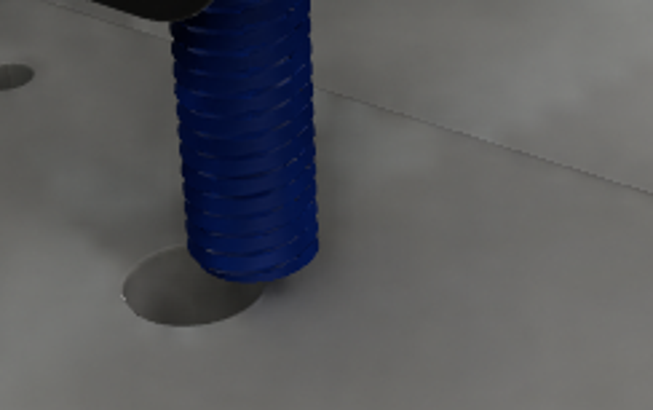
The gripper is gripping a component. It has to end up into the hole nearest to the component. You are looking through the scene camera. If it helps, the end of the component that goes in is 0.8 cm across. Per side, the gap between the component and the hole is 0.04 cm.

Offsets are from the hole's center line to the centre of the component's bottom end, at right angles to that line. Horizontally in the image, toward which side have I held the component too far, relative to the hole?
The right.
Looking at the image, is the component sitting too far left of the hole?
No
